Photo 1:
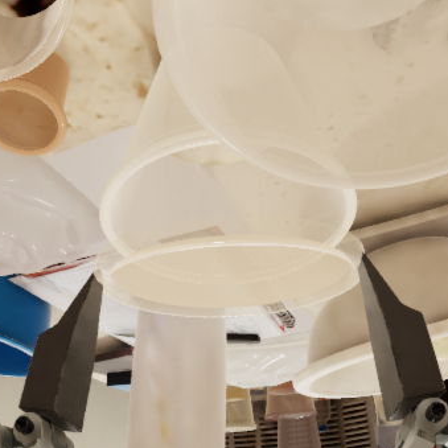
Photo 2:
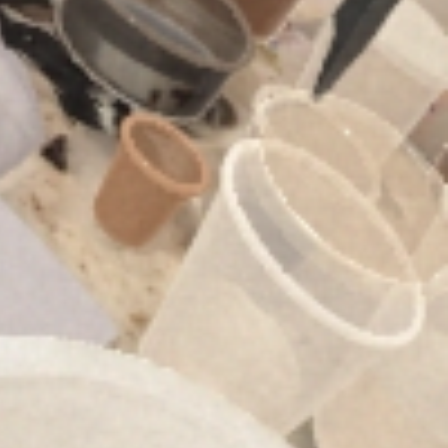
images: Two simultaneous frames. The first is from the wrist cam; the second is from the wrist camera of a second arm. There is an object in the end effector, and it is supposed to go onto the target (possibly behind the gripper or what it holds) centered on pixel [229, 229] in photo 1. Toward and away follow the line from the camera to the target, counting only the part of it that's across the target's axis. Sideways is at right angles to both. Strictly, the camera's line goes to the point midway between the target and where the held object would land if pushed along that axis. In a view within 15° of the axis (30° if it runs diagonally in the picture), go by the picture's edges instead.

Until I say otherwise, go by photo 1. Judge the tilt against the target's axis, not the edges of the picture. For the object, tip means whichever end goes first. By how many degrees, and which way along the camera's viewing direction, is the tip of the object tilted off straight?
9° toward the camera
